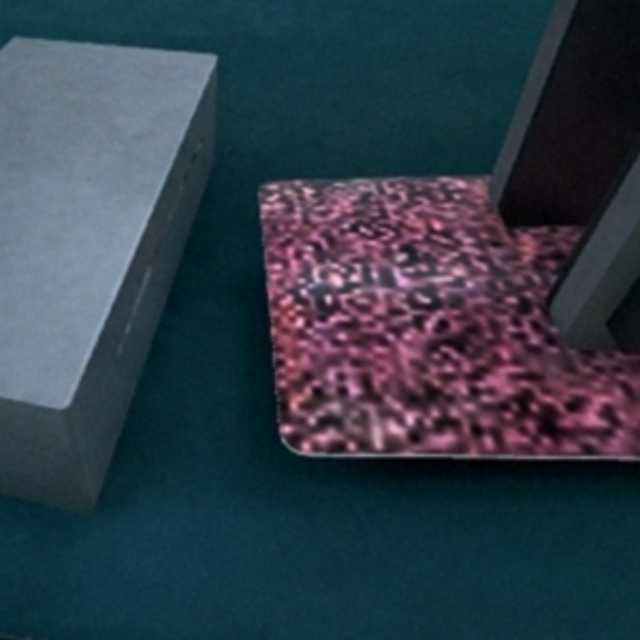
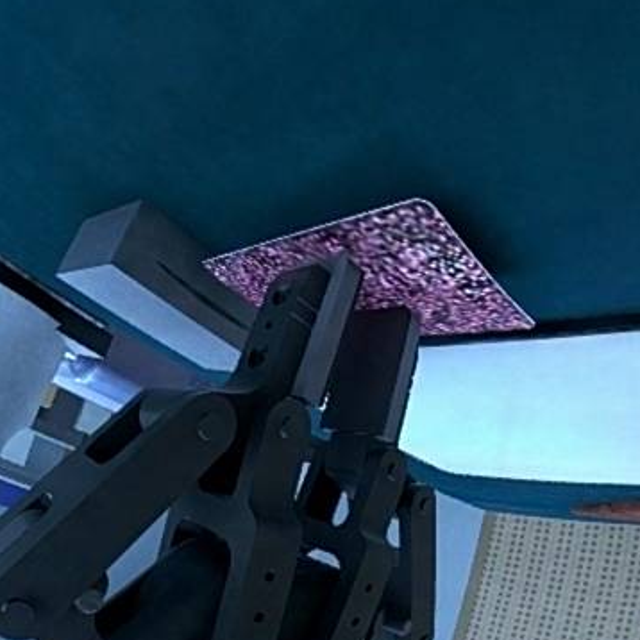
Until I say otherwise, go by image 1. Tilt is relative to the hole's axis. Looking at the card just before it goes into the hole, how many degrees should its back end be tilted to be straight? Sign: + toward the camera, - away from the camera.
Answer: +6.5°

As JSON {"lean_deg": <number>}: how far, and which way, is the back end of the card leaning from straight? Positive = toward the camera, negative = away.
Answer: {"lean_deg": -6.5}

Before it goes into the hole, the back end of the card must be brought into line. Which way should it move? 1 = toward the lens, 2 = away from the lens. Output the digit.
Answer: 1

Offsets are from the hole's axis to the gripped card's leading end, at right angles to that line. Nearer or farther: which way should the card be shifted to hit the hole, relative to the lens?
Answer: Farther

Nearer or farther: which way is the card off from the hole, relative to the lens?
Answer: Nearer

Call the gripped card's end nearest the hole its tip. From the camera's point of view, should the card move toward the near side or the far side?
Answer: Toward the far side.

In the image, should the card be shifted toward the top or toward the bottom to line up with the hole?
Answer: Toward the top

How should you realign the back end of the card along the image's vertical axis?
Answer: Tilt it down

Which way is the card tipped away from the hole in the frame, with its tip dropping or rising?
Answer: dropping

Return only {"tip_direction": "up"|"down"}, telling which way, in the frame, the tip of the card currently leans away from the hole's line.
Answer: {"tip_direction": "down"}
